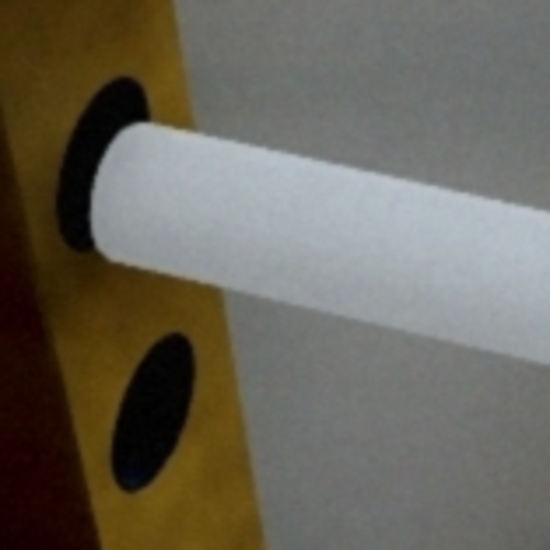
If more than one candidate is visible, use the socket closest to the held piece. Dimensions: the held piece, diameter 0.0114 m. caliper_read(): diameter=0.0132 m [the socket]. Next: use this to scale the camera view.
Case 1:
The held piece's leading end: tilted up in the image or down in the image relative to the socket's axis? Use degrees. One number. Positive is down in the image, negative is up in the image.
4
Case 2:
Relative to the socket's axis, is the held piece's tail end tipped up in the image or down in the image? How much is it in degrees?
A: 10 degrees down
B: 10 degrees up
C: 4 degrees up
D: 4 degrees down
C
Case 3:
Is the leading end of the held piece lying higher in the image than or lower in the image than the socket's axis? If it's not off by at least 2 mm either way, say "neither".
neither
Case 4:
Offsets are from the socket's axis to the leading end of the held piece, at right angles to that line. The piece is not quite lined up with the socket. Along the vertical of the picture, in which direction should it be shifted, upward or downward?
Upward
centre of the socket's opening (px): x=104, y=164
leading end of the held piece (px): x=121, y=189
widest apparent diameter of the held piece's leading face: 142 px
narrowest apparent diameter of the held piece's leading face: 64 px
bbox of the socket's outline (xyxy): [61, 85, 146, 243]
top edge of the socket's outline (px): x=129, y=85
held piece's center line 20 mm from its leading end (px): x=346, y=241
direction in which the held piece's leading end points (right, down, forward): [-0.92, -0.20, 0.34]
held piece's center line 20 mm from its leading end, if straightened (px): x=343, y=257
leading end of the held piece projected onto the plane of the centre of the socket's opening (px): x=101, y=183
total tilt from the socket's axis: 4 degrees
